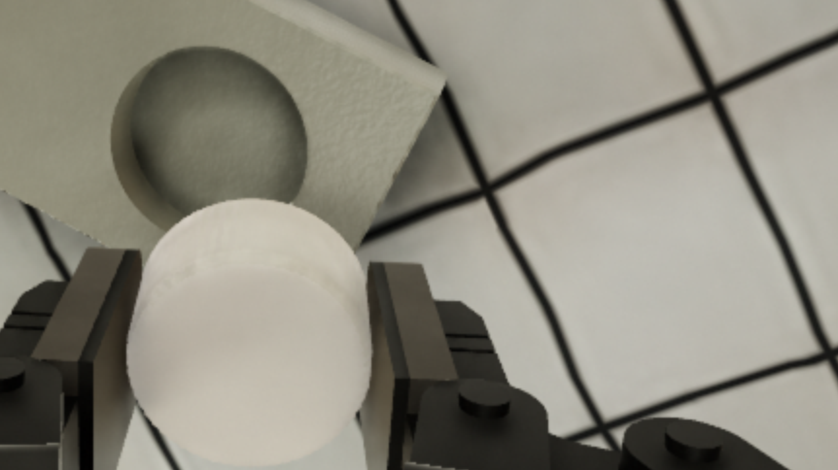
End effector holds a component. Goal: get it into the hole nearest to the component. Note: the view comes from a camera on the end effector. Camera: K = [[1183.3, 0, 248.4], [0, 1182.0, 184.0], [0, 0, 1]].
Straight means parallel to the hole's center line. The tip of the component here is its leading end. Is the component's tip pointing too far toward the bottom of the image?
No

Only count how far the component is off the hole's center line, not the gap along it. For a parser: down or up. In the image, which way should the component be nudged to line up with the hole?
up

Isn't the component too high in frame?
No
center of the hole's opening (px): (207, 147)
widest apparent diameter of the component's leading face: 229 px
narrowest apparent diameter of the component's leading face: 203 px
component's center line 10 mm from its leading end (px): (250, 339)
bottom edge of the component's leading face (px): (253, 402)
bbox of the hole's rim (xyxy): [110, 46, 307, 244]
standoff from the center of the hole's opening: 27.7 mm
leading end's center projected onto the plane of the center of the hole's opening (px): (292, 242)
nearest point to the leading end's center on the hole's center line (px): (154, 194)
